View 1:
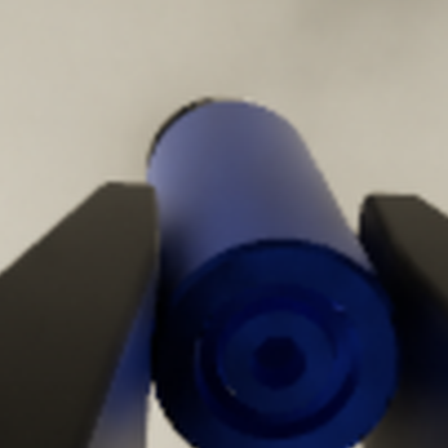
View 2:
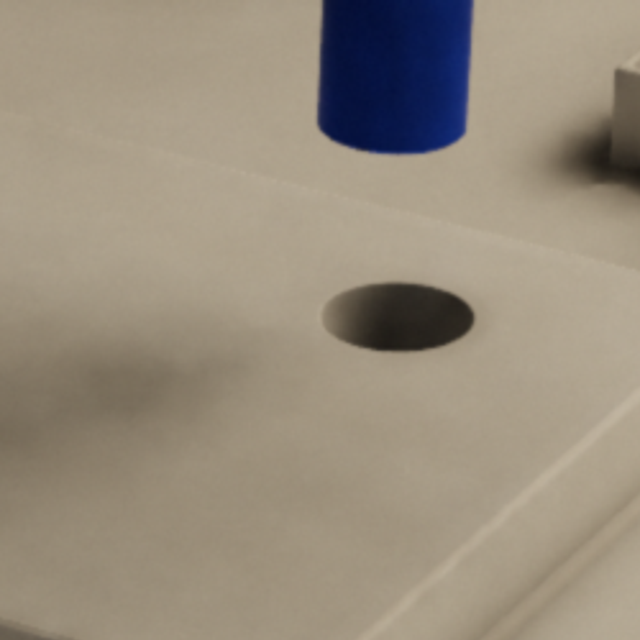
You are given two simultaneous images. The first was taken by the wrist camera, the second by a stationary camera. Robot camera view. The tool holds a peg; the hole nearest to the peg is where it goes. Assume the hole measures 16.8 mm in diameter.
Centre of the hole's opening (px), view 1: [221, 170]
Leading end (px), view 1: [231, 182]
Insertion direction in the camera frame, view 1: [-0.01, -0.07, 1.00]
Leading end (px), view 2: [391, 129]
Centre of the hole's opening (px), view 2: [396, 316]
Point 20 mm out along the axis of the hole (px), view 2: [400, 151]
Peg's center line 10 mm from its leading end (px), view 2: [395, 42]
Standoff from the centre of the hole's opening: 0.024 m
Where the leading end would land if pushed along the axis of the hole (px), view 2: [387, 325]
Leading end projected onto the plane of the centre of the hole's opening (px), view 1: [219, 147]

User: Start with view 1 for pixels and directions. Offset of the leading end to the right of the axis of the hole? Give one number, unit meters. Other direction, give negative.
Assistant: 0.000

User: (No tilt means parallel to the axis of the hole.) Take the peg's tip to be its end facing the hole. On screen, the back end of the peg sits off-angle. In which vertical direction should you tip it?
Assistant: Up

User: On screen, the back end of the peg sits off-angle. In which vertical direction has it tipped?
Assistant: Down

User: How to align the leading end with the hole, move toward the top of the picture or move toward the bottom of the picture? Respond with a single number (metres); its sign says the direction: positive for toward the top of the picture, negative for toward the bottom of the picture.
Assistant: -0.003

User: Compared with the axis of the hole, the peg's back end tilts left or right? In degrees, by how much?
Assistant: 0 degrees

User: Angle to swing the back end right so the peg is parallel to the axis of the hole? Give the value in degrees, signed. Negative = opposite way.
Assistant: 0

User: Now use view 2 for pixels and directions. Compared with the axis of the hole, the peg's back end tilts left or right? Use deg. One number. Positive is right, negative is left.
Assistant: 2
